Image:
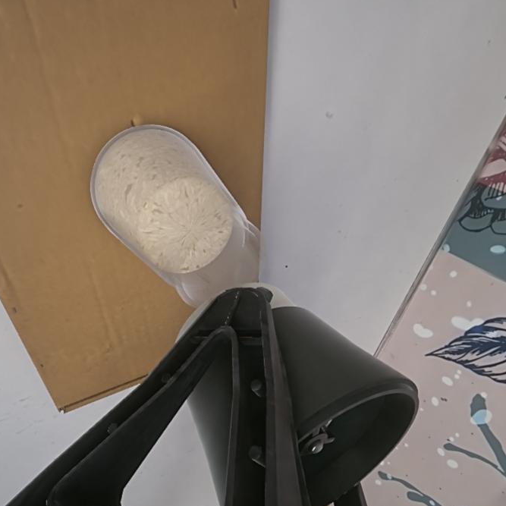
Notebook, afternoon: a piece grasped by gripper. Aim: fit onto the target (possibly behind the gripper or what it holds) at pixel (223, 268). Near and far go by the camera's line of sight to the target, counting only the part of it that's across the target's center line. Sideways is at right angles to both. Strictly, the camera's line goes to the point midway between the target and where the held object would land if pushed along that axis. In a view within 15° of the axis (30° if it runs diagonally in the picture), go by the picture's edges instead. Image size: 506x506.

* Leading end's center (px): (234, 337)
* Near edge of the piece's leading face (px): (202, 303)
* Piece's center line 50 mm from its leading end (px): (319, 451)
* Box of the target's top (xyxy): [175, 220, 267, 310]
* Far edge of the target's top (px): (244, 296)
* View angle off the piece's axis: 52 degrees
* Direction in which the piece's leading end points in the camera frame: [-0.48, -0.61, 0.64]
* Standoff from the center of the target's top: 26.7 mm
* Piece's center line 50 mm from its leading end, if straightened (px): (320, 449)
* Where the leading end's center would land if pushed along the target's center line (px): (202, 296)
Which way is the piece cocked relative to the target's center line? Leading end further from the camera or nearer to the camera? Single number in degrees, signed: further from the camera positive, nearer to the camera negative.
-1
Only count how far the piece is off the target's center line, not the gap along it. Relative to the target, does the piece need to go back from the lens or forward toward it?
Forward toward the lens, 4.5 mm.
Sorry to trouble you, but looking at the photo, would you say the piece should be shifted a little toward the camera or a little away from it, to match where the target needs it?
toward
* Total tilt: 1 degree
